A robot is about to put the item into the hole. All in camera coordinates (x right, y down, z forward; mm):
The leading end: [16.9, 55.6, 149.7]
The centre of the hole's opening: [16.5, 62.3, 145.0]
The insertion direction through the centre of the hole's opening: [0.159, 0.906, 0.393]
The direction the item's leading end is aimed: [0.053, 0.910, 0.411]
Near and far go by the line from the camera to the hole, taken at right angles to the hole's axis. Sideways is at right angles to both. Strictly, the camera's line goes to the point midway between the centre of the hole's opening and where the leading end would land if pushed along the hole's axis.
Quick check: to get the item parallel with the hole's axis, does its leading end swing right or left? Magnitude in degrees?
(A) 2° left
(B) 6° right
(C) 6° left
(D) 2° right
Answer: B
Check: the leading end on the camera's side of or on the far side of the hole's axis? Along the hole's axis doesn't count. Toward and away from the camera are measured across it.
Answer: Far side
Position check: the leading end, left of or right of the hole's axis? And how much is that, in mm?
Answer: Right, 1.1 mm
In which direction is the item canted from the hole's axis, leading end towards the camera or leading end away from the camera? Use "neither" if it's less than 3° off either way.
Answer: neither
